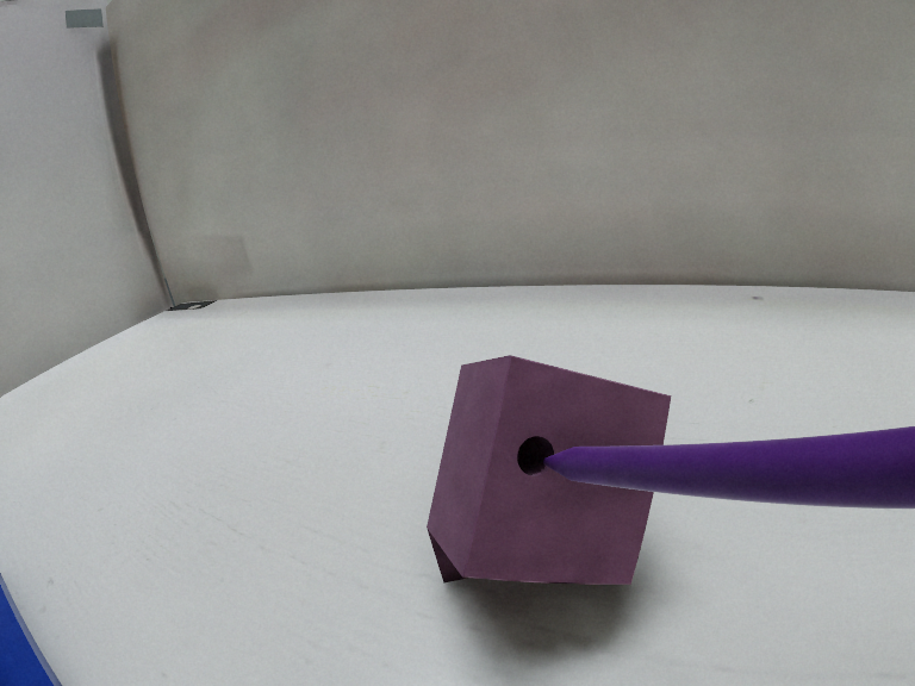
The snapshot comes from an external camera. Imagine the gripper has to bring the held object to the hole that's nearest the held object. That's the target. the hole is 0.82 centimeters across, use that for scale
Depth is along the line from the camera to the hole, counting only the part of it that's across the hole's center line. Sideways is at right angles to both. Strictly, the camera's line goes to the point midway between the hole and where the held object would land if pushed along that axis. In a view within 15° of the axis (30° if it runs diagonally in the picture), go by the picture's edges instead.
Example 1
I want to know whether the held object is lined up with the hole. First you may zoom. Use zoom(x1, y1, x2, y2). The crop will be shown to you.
zoom(500, 380, 650, 530)
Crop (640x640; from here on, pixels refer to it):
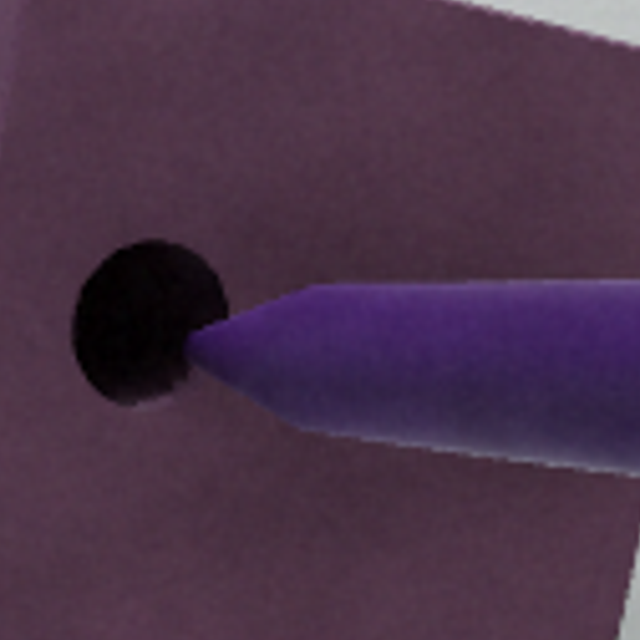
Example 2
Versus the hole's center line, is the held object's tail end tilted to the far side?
no
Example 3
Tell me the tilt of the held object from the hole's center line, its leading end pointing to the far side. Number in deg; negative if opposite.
4
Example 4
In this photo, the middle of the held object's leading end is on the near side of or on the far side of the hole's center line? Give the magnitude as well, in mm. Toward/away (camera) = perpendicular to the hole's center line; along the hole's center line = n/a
far side, 0.5 mm
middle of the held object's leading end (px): (197, 348)
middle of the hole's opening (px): (151, 325)
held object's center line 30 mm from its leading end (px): (557, 372)
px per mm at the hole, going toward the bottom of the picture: 20.9
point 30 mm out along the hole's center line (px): (503, 428)
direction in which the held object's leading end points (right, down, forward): [-0.21, 0.20, 0.96]
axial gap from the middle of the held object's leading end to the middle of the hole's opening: 4.4 mm
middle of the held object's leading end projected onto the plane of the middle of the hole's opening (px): (158, 336)
